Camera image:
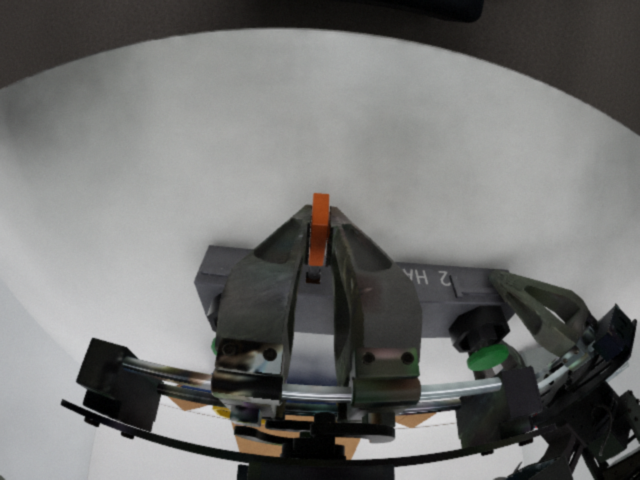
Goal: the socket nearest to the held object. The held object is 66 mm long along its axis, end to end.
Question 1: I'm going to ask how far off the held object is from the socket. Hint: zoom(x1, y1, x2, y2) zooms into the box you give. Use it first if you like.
zoom(250, 210, 350, 310)
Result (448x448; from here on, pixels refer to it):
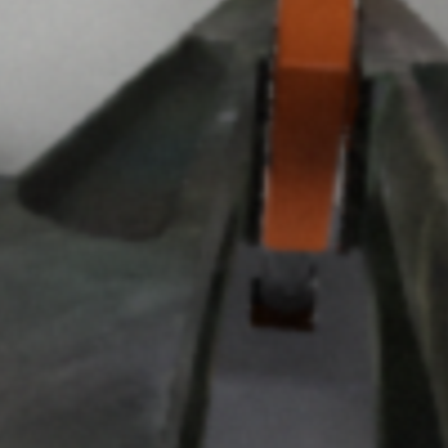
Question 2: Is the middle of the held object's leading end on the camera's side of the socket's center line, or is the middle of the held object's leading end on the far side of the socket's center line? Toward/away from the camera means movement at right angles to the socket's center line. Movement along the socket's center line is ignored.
Far side
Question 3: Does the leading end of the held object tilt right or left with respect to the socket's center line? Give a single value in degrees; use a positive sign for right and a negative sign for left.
0
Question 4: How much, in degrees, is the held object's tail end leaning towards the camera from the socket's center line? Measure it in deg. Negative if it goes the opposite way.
14
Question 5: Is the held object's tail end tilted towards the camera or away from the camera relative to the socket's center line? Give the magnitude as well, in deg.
Towards, 14°
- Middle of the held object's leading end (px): (287, 289)
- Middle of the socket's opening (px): (283, 304)
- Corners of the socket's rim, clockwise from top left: (252, 277), (317, 283), (314, 332), (248, 327)
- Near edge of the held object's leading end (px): (284, 314)
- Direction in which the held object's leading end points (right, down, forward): [-0.06, 0.56, 0.82]
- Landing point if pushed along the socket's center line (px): (286, 296)
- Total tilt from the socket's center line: 14°
